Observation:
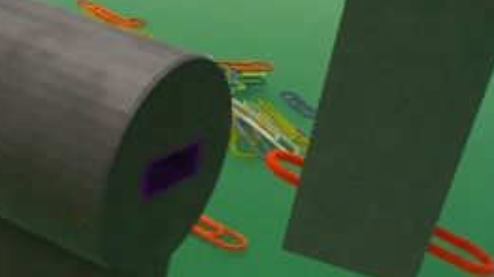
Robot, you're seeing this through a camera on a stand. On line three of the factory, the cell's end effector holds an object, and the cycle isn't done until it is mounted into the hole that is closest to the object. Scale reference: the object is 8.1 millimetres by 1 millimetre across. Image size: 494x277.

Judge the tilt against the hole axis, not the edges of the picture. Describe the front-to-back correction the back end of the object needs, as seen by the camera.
Leaning toward the camera

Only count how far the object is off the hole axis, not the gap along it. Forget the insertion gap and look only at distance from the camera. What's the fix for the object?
Move it away from the camera.

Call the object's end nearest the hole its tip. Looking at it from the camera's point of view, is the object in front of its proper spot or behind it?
front

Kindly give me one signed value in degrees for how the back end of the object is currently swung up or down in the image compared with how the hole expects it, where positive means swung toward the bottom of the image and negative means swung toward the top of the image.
+5°

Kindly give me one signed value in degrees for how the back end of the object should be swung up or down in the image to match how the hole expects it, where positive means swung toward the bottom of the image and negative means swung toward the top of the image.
-5°

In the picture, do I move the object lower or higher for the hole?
Move it lower in the picture.

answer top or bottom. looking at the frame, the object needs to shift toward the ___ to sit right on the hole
bottom
